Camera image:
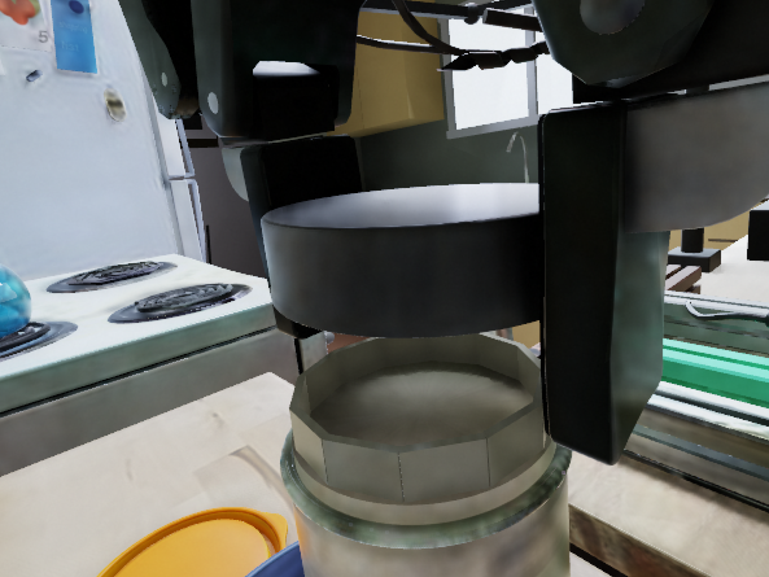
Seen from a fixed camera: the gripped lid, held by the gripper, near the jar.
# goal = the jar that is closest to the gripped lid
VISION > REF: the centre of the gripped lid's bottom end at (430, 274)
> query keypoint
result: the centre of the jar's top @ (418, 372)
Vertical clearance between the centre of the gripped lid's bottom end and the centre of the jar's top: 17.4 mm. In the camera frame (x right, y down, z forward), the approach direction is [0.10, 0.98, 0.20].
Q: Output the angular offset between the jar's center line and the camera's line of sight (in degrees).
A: 64

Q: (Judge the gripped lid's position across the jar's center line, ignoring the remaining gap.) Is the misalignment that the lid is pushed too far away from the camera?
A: No

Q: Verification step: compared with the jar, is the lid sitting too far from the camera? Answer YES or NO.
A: NO

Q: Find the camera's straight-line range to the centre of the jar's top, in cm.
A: 7.8 cm

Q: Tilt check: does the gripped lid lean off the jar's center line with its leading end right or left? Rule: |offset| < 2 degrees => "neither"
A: neither

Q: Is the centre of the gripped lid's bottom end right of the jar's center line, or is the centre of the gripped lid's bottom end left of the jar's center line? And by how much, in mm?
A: 3.6 mm right

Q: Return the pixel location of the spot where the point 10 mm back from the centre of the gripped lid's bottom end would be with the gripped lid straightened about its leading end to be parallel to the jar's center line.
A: (424, 213)

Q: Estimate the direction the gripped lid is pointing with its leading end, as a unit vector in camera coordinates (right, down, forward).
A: [0.07, 0.97, 0.24]

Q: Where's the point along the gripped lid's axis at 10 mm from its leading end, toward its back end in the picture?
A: (426, 214)

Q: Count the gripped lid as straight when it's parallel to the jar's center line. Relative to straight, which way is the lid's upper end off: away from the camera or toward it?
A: Its upper end is off toward the camera.

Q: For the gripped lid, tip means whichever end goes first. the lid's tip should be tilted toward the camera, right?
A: yes

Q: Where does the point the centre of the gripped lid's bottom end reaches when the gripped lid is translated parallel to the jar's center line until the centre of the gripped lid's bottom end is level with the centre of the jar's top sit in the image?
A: (439, 373)
